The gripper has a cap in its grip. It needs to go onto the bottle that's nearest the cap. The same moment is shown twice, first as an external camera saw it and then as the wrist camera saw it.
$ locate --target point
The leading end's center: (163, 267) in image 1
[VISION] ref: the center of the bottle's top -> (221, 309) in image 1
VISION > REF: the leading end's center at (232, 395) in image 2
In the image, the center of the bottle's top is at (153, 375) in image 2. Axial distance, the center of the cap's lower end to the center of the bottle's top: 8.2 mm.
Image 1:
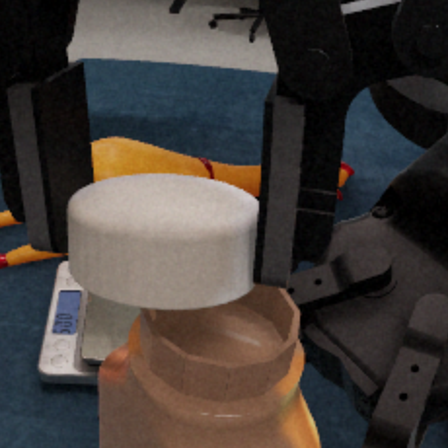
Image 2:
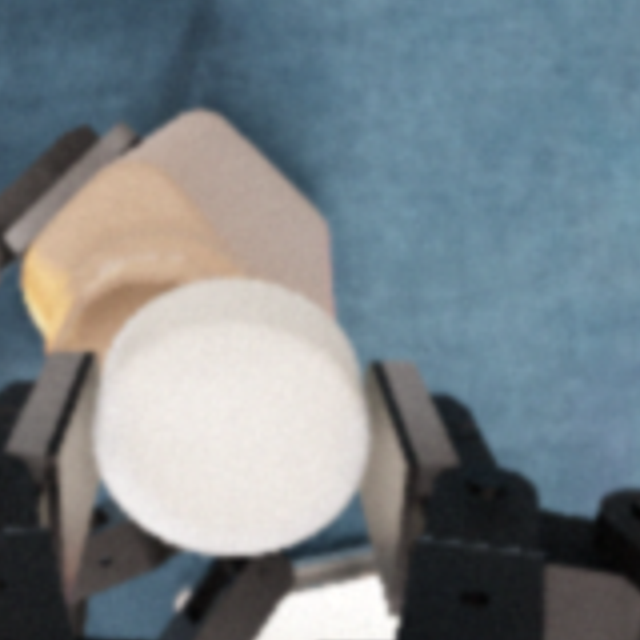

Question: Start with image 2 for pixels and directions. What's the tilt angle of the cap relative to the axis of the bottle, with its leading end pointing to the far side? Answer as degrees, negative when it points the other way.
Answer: -10.8
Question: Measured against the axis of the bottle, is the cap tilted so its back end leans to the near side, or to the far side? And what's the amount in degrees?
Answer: Far side, 10.8°
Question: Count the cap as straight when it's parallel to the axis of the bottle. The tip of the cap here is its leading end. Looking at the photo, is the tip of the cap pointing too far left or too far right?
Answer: It's pointing too far left.
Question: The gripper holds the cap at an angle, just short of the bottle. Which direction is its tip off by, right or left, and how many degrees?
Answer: Left, 6.5 degrees
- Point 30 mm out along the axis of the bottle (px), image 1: (236, 187)
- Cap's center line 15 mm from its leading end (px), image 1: (166, 199)
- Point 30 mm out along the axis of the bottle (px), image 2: (122, 446)
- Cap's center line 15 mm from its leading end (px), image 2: (231, 451)
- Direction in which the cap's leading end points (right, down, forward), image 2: [-0.04, -0.48, 0.88]
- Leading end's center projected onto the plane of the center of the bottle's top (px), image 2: (236, 378)
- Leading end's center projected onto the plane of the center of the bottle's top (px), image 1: (162, 297)
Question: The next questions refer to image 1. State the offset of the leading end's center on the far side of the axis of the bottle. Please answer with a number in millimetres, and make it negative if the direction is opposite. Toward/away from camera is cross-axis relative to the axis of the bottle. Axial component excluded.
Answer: 2.3
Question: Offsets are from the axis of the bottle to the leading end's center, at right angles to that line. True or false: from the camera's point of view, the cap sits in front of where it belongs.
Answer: False
